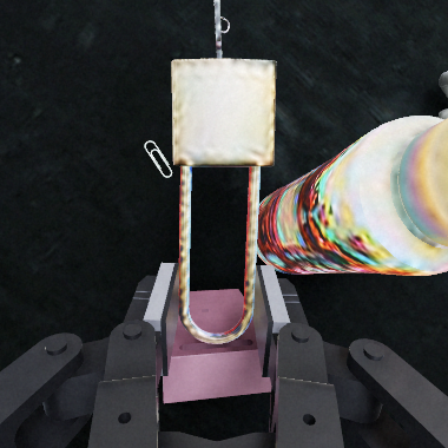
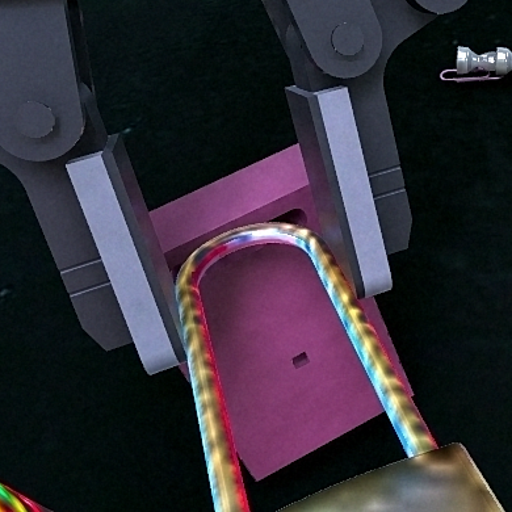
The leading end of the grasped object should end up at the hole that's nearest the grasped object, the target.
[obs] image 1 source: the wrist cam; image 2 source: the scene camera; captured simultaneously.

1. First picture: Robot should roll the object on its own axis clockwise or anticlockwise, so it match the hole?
anticlockwise

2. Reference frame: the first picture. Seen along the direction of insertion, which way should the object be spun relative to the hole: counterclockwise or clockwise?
It should be spun counterclockwise.

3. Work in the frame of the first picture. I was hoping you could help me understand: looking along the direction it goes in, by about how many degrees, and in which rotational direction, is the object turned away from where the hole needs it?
10° clockwise

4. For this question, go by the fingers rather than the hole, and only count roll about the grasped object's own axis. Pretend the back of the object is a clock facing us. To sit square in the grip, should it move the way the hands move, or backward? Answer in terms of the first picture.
It should move backward, 2°.

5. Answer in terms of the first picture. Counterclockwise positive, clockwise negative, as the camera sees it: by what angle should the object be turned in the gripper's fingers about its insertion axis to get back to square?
2°

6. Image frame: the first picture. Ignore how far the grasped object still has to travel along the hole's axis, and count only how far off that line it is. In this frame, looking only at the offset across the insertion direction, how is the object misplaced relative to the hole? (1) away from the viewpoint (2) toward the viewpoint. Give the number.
2

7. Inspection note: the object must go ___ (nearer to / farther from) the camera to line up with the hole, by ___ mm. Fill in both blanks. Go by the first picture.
Farther from, 5.4 mm

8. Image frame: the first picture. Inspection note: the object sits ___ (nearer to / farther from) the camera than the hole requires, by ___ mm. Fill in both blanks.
Nearer to, 5.4 mm

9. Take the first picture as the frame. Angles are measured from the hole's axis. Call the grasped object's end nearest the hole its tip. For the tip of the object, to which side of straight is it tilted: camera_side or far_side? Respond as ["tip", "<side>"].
["tip", "camera_side"]
